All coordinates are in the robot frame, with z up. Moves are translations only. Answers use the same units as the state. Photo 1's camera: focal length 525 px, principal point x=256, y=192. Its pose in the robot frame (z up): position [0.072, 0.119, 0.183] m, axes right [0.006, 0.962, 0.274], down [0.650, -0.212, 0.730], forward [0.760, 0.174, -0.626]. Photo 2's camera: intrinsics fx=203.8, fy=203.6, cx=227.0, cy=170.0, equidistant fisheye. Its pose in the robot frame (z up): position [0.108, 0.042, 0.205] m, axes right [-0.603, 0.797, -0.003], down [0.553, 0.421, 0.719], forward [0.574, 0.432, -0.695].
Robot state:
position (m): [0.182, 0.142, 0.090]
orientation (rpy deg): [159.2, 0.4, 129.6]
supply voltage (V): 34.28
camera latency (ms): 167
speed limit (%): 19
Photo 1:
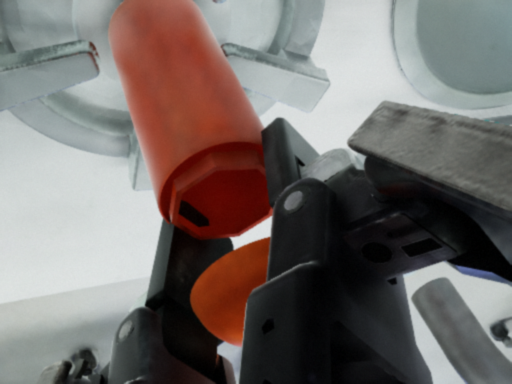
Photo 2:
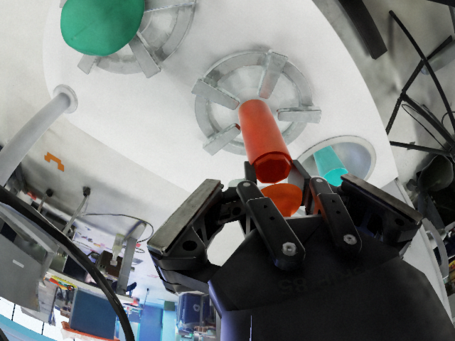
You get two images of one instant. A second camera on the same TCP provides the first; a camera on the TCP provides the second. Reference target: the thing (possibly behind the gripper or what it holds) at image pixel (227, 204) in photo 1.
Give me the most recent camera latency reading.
167 ms

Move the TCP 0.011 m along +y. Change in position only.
[0.000, 0.011, 0.000]
